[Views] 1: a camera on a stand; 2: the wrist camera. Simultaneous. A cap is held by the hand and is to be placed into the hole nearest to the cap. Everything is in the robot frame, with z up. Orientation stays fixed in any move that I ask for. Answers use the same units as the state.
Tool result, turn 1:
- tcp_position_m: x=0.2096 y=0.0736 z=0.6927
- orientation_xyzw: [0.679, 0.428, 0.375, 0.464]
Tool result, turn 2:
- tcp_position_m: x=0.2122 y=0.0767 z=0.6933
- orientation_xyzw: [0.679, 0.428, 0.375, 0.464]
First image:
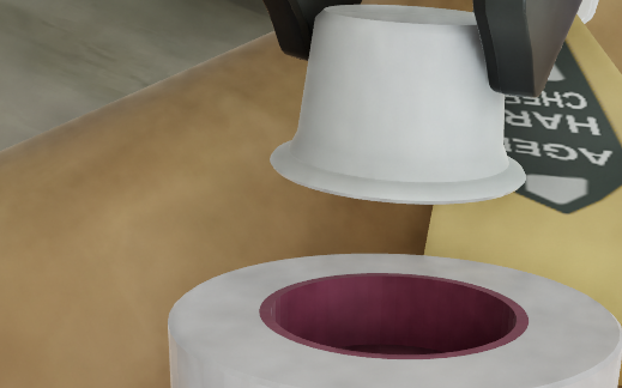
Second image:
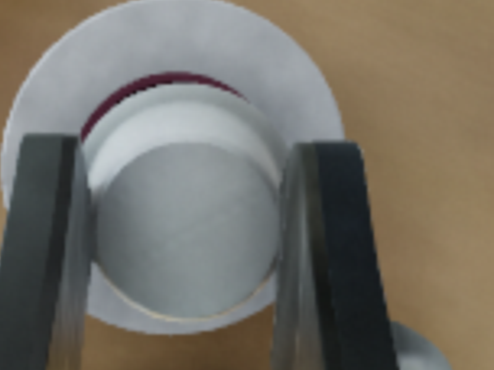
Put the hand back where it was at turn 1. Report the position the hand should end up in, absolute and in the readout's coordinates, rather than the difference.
x=0.2096 y=0.0736 z=0.6927
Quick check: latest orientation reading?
[0.679, 0.428, 0.375, 0.464]
